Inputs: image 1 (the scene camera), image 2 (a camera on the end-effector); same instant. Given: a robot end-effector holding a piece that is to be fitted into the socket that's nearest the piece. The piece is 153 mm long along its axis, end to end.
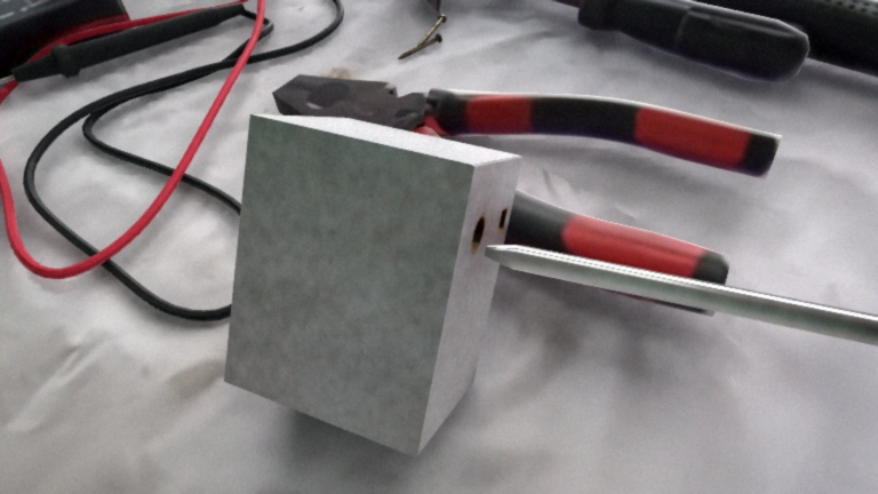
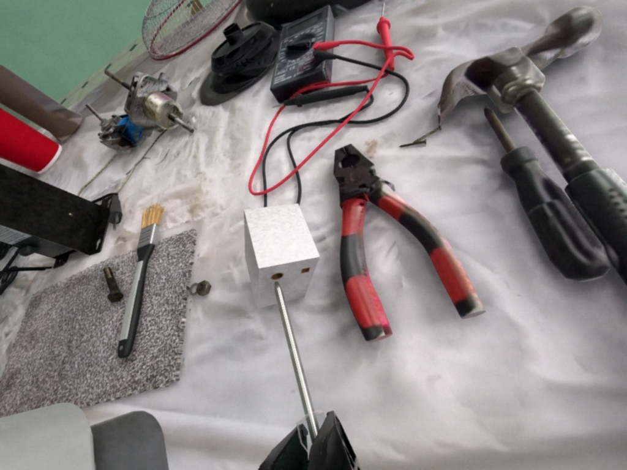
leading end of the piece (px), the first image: [486, 250]
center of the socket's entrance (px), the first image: [478, 233]
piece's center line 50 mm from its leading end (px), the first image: [761, 307]
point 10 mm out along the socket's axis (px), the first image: [525, 245]
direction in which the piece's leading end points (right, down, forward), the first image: [-0.92, -0.19, 0.35]
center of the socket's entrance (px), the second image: [277, 276]
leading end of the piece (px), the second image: [276, 282]
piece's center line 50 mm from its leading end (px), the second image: [296, 360]
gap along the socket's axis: 3 mm
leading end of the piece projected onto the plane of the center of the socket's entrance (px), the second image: [275, 278]
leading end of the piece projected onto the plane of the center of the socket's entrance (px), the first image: [474, 247]
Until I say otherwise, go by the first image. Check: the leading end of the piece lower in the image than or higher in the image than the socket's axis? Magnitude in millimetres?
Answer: lower, 3 mm
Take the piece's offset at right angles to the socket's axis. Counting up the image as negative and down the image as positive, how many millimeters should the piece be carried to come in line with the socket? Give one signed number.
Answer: -3 mm
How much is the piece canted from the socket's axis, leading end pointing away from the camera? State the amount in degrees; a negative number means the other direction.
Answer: +3
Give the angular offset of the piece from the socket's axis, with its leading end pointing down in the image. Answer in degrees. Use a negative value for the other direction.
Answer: +4
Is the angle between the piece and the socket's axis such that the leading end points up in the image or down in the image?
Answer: down
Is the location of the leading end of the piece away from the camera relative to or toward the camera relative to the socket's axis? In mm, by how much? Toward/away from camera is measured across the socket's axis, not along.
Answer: 0 mm
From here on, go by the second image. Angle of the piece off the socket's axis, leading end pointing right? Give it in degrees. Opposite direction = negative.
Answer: +1
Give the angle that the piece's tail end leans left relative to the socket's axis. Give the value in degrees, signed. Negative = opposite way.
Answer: +1
